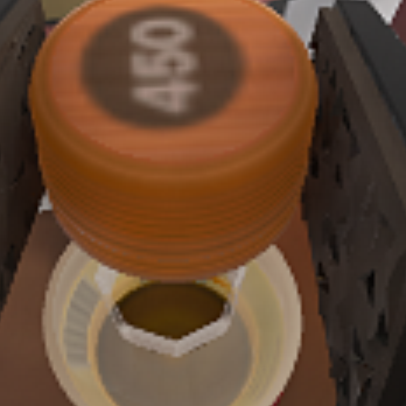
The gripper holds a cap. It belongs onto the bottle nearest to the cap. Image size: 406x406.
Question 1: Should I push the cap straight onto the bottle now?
Not yet. Tilt the cap's upper end 16° down in the image, pivoting on its leading end. Shift the cap 5.1 mm down in the image. Then guide it straight on.
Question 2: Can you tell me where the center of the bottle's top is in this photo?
[170, 274]
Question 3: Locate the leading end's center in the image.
[174, 169]
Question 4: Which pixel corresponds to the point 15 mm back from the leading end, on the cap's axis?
[173, 87]
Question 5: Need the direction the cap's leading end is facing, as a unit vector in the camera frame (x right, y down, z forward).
[-0.05, 0.69, 0.72]
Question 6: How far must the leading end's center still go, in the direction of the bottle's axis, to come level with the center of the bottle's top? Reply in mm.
Unclear when looking along the axis: about 29 to 42 mm. A look from the side would settle it.
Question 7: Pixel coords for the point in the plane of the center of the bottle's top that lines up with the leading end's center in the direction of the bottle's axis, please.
[174, 246]
